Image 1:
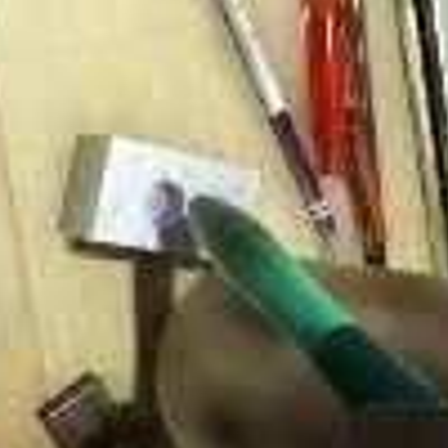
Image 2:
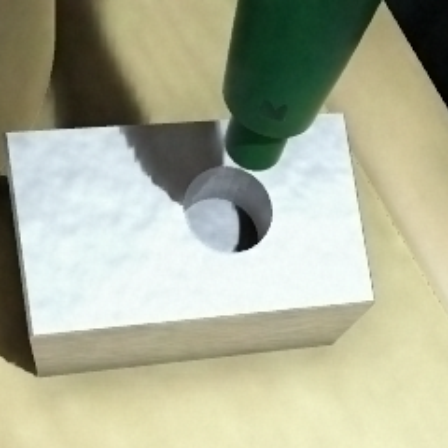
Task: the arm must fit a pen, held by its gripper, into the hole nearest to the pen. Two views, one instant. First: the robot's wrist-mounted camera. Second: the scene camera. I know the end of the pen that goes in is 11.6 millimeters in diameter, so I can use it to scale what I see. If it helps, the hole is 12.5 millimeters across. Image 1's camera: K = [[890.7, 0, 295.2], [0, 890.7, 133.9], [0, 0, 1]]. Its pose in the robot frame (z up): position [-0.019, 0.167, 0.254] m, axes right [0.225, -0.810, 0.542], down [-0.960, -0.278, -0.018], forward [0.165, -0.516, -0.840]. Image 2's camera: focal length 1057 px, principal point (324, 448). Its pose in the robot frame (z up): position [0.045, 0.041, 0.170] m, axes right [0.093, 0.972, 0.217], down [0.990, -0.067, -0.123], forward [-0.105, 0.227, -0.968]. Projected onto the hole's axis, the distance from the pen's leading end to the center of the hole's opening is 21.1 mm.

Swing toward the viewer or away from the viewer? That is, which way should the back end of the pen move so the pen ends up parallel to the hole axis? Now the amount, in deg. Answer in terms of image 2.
17 degrees toward
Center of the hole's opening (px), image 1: (165, 203)
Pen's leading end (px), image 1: (200, 205)
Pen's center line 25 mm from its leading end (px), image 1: (229, 236)
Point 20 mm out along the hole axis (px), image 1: (197, 206)
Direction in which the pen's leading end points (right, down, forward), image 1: [-0.37, -0.21, 0.91]
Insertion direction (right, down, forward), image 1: [-0.54, 0.02, 0.84]
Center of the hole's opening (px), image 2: (228, 209)
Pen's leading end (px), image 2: (250, 152)
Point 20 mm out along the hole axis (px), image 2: (249, 152)
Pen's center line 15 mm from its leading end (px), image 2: (282, 64)
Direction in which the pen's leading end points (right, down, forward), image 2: [-0.29, 0.39, 0.87]
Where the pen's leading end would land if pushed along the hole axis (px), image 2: (228, 211)
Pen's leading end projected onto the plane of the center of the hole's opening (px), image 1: (165, 202)
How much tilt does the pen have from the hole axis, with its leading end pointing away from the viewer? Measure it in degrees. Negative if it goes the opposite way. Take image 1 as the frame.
9
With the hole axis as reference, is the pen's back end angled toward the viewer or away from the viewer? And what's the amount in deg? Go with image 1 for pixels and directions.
9 degrees toward
